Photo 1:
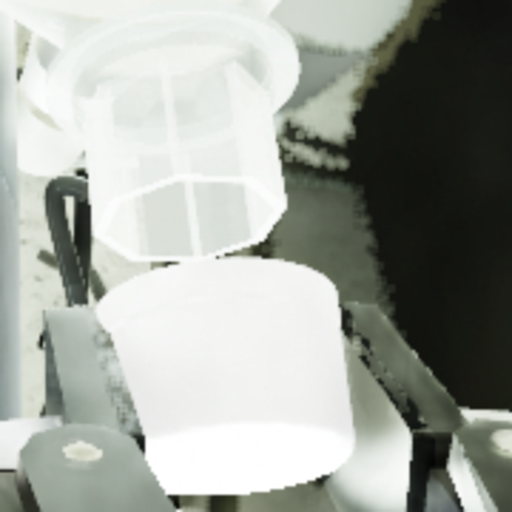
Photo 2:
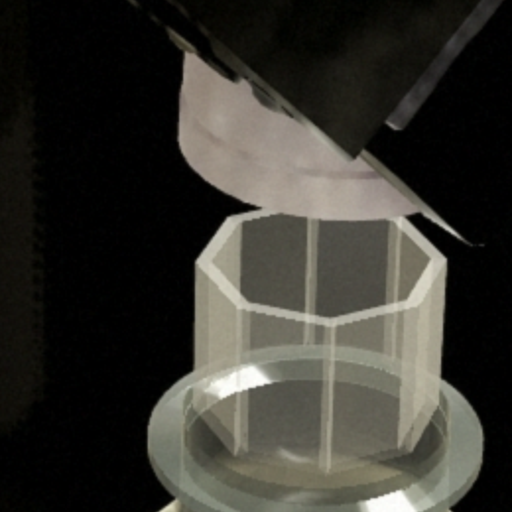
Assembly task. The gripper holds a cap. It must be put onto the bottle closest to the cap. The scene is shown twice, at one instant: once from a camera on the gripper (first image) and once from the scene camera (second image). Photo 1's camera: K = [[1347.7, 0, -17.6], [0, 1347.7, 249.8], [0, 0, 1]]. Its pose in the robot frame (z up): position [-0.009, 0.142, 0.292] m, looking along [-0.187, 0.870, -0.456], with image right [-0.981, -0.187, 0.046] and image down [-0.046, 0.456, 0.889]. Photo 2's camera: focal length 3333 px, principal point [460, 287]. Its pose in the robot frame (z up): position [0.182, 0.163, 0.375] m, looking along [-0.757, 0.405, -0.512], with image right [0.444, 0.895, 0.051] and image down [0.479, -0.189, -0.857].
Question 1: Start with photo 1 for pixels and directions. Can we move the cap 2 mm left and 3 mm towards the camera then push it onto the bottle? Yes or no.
Yes. It's already straight, so go ahead.
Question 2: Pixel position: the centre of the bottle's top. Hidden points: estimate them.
[188, 221]
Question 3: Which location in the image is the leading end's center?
[214, 307]
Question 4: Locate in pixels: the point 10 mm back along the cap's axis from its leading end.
[222, 385]
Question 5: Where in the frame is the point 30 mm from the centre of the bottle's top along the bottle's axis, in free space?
[219, 452]
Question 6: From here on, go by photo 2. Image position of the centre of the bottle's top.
[322, 259]
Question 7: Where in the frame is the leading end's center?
[332, 145]
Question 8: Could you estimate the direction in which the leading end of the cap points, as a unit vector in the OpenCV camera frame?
[-0.09, 0.86, 0.51]
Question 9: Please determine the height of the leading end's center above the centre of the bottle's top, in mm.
11
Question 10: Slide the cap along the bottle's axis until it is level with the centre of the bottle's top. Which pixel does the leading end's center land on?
[328, 243]
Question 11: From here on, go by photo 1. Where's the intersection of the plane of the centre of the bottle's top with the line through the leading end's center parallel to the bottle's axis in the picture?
[203, 229]
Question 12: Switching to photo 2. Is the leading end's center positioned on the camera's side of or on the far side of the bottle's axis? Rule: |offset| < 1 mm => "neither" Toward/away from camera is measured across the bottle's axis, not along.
Far side
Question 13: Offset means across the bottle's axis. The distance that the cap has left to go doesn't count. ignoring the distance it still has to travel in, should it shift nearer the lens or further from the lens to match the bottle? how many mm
nearer the lens, 3 mm
